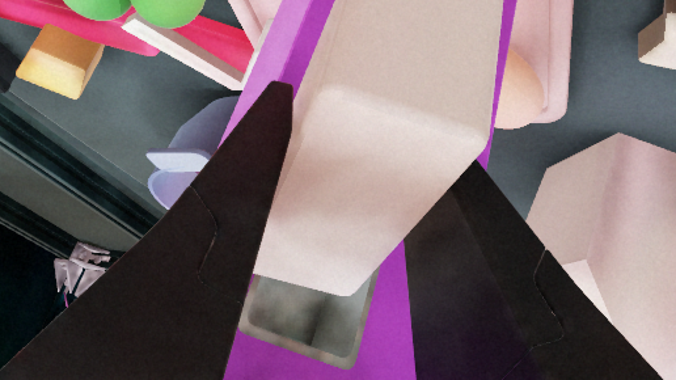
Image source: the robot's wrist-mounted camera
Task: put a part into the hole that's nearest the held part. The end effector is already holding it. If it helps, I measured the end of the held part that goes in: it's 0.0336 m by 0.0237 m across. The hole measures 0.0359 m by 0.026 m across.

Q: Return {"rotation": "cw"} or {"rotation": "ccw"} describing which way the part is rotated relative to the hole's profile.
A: {"rotation": "ccw"}
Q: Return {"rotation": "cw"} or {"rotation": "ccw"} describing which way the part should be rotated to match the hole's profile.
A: {"rotation": "cw"}
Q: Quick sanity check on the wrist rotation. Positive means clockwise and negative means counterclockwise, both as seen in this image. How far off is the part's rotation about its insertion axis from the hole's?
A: -3°
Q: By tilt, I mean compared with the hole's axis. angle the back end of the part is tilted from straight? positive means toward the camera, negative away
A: +6°
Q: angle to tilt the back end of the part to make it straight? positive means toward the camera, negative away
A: -6°
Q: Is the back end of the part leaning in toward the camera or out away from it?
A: toward
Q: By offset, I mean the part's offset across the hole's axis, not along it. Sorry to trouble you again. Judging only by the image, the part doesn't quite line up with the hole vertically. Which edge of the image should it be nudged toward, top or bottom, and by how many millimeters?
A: Bottom, 11.2 mm
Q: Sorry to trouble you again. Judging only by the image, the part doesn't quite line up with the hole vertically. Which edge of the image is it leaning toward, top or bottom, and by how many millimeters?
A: Top, 11.2 mm
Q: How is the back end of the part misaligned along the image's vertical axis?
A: Tilted up
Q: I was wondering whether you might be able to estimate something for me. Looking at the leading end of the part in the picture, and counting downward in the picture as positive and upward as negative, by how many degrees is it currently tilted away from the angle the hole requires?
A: +12°
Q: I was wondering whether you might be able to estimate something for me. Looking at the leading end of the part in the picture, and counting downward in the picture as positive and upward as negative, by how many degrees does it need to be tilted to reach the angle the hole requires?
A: -12°
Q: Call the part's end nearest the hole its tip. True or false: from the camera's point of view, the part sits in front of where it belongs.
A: True
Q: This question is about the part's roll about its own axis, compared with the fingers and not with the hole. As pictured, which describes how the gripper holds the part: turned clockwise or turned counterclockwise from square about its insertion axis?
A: It's held turned clockwise from square.
